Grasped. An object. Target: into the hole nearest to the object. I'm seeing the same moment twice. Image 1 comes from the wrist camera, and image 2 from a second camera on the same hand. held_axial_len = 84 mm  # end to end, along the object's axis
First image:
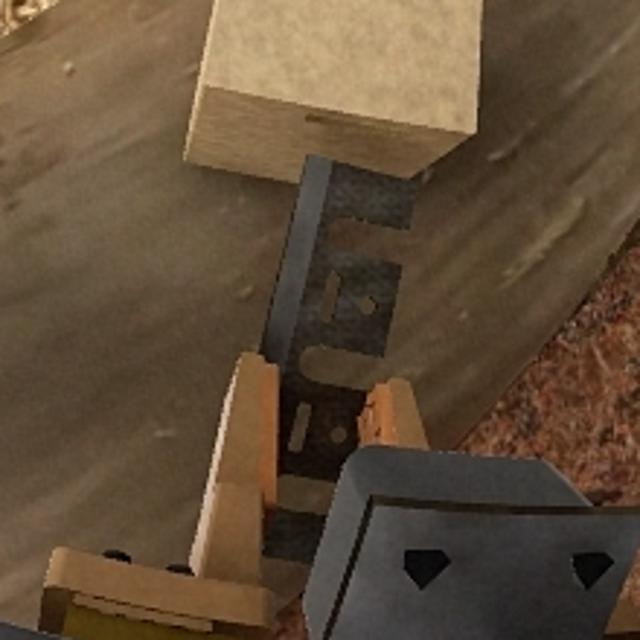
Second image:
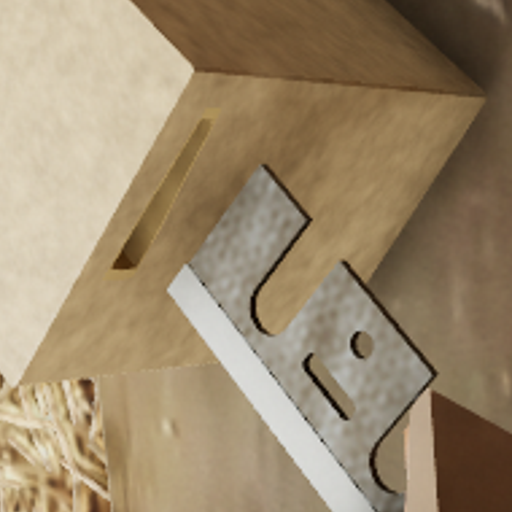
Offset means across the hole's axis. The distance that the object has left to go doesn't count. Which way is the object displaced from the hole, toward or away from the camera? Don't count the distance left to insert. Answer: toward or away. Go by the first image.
away
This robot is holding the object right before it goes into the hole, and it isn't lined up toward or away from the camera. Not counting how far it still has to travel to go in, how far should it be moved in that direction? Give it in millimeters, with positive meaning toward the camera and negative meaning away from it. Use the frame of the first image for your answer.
+3 mm
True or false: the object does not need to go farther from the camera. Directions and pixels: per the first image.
True
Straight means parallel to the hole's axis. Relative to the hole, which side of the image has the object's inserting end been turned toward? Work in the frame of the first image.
Right
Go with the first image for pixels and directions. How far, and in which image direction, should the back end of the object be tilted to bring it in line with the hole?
5.4° to the right
